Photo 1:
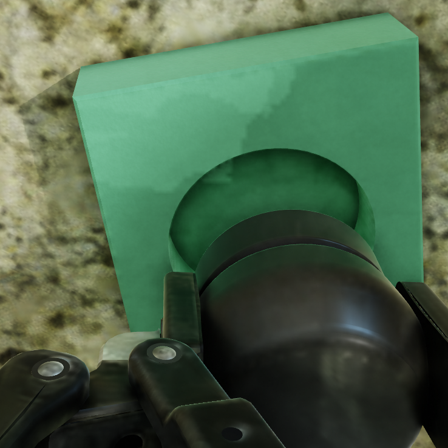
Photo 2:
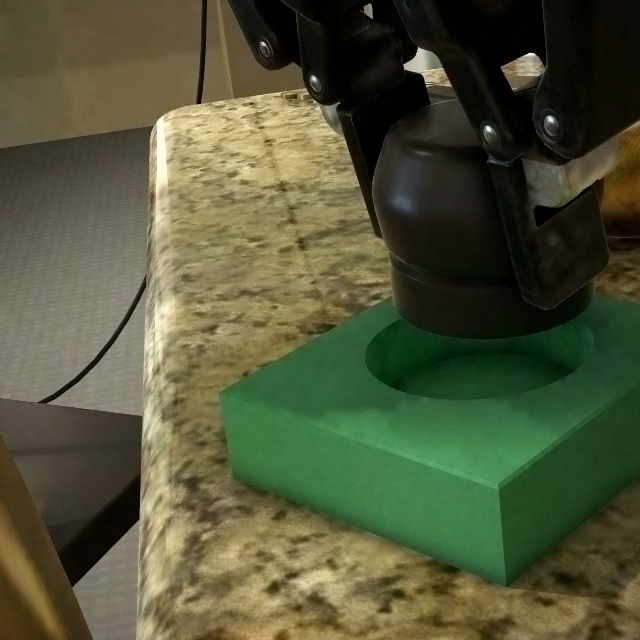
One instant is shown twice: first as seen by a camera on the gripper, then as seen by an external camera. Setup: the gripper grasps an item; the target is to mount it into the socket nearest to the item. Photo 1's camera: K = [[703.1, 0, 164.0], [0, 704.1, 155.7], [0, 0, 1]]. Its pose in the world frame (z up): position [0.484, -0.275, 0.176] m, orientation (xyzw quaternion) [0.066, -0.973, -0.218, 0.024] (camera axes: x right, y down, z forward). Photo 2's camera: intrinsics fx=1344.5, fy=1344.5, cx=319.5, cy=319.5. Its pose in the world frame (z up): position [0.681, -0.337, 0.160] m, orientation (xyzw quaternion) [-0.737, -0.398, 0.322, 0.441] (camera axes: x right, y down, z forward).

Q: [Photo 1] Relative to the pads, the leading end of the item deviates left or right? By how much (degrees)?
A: 0°
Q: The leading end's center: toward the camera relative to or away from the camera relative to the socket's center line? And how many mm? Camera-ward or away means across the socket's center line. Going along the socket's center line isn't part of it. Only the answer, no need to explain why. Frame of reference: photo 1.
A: 8 mm away
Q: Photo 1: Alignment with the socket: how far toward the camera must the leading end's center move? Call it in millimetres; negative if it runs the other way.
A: 8
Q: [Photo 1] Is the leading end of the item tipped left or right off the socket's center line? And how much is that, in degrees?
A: 2° right
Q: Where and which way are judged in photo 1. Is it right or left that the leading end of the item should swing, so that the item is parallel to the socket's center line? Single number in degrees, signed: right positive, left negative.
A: -2
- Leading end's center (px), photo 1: x=285, y=290
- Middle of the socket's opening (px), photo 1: x=271, y=243
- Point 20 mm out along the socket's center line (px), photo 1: x=285, y=290
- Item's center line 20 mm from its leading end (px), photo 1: x=298, y=344
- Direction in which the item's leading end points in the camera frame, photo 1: [0.01, -0.43, 0.90]
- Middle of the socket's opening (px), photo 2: x=477, y=345
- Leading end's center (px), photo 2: x=493, y=296
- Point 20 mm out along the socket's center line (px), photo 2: x=471, y=266
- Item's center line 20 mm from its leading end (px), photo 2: x=489, y=217
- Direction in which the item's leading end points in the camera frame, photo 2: [0.10, 0.90, 0.42]
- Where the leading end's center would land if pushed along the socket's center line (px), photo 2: x=495, y=331
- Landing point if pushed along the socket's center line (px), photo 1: x=279, y=269
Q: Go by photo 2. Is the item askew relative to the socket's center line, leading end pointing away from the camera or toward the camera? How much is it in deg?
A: 1° away
